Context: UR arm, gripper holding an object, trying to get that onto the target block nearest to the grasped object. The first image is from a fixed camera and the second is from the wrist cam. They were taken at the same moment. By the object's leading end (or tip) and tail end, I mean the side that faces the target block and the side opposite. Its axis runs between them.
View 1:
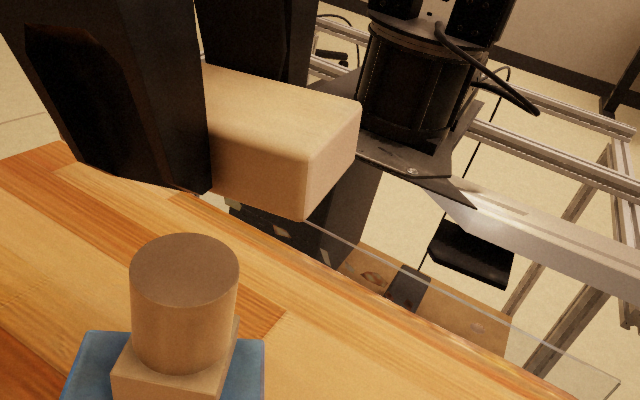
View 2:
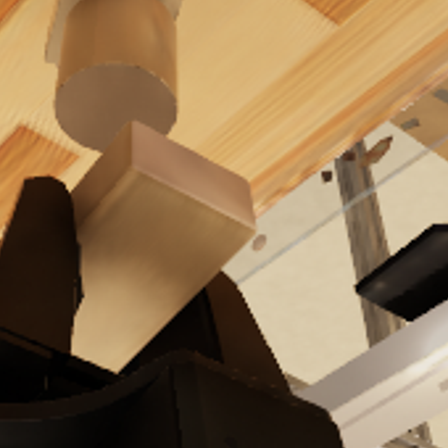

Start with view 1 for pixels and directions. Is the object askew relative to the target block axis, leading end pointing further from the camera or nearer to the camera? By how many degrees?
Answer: 1.2° nearer

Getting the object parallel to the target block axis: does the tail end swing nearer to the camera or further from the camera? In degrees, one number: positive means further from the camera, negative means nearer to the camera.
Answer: -1.2

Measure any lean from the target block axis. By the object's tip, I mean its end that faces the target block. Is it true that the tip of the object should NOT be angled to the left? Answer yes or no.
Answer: no

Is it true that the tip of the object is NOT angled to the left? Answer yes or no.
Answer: yes
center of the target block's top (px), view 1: (186, 265)
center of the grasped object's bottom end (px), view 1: (210, 153)
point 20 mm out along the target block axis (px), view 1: (189, 207)
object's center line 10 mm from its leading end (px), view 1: (208, 112)
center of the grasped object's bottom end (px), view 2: (107, 244)
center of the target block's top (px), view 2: (115, 111)
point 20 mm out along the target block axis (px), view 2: (112, 174)
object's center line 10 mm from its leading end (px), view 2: (106, 279)
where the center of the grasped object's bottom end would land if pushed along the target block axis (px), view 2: (113, 123)
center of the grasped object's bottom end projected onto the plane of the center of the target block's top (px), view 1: (200, 267)
